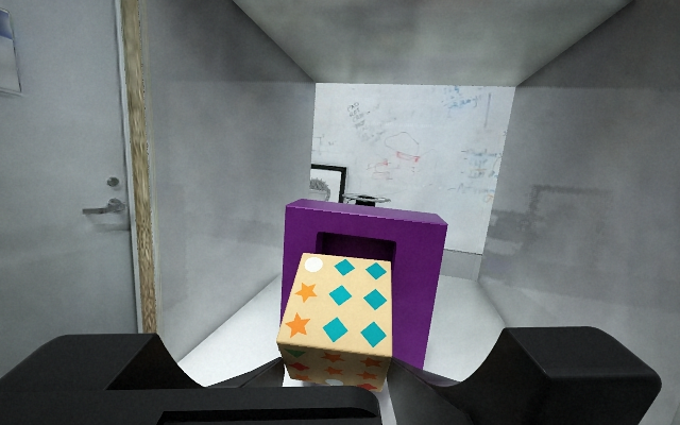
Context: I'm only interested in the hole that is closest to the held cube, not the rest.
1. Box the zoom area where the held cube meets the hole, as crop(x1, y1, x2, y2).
crop(260, 200, 470, 410)
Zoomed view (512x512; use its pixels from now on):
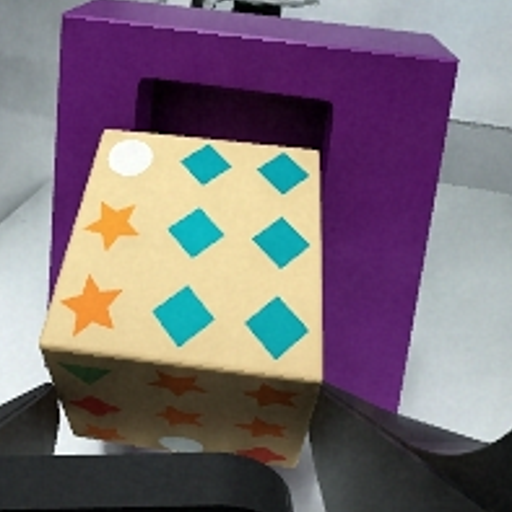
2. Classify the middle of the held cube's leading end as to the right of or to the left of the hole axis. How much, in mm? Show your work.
Leading end at (208, 197), hole at (225, 180)
Gap along the axis ≈ 15.3 mm
Pushed straight in, it lands at (215, 177)
Its miss has a component of 10.2 px left
Scale that way ≈ 3.19 px/mm
Offset = 10.2 / 3.19 = 3.2 mm
=> 3.2 mm left
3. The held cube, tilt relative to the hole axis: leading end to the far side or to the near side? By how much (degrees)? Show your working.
Leading end at (208, 197)
50 mm back along its center line: (185, 378)
If it were straight, that would be at (177, 297)
The difference has a component of 94.2 px to the far side
At about 3.87 px/mm, that's 94.2 / 3.87 = 24.3 mm
Its tail end leans asin(24.3 / 50) = 29° that way, so its leading end points to the near side
=> 29 degrees to the near side
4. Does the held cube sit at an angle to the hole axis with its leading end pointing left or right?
left
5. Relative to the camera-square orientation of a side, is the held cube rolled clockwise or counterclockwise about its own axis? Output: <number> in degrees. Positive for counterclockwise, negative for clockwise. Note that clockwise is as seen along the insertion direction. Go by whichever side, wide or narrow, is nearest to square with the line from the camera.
4
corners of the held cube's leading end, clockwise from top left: (104, 124), (319, 146), (296, 259), (120, 238)
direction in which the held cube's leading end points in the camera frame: [0.13, -0.65, 0.75]
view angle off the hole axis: 24 degrees
